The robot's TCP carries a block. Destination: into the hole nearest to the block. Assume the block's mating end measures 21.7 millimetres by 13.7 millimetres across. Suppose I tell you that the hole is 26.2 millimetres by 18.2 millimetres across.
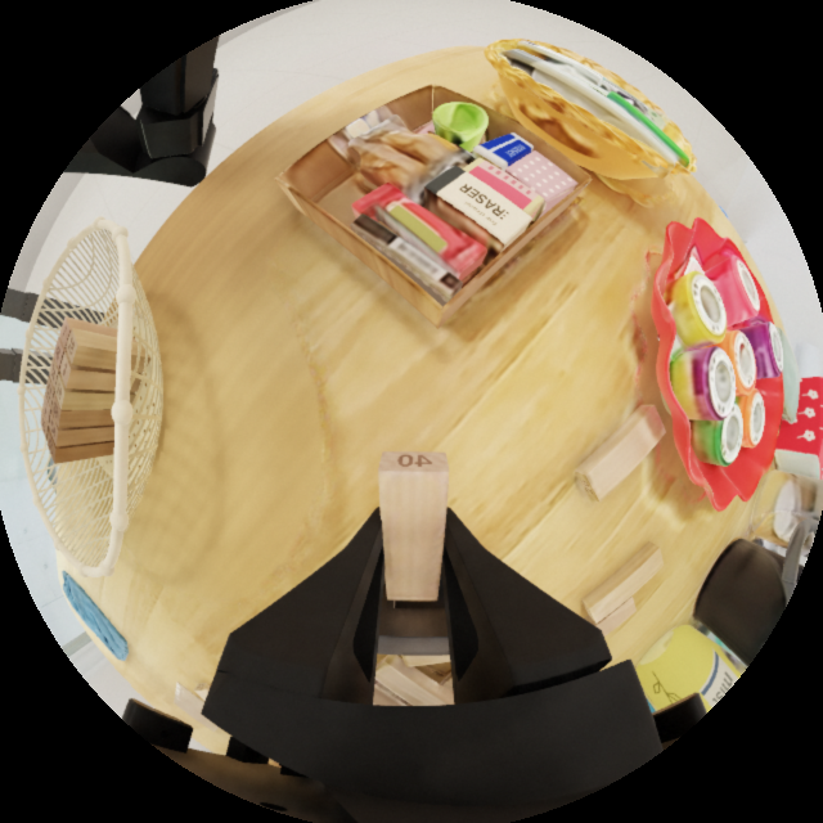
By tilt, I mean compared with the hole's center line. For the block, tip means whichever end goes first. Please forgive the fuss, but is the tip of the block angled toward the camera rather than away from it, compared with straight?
Yes

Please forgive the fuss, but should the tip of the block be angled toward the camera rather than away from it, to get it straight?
No

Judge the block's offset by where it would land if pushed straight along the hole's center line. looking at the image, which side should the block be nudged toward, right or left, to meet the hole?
right

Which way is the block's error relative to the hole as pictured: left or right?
Left
